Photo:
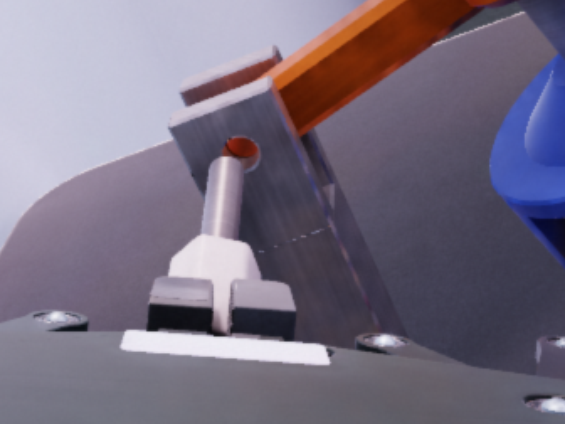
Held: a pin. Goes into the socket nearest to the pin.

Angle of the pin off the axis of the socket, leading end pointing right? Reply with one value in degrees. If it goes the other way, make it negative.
-3
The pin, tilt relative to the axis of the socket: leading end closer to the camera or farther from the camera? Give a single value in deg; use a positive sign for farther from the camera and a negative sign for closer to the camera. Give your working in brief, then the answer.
Leading end at (227, 168)
30 mm back along its center line: (215, 275)
If it were straight, that would be at (208, 254)
The difference has a component of 20.7 px farther from the camera
At about 5.71 px/mm, that's 20.7 / 5.71 = 3.6 mm
Its rear end leans asin(3.6 / 30) = 7° that way, so its leading end points closer to the camera
So: -7
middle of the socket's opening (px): (240, 154)
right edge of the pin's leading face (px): (244, 170)
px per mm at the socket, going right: 5.6
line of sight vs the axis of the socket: 26 degrees
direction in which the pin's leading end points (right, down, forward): [-0.01, -0.50, 0.87]
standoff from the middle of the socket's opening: 6.4 mm
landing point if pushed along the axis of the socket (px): (230, 152)
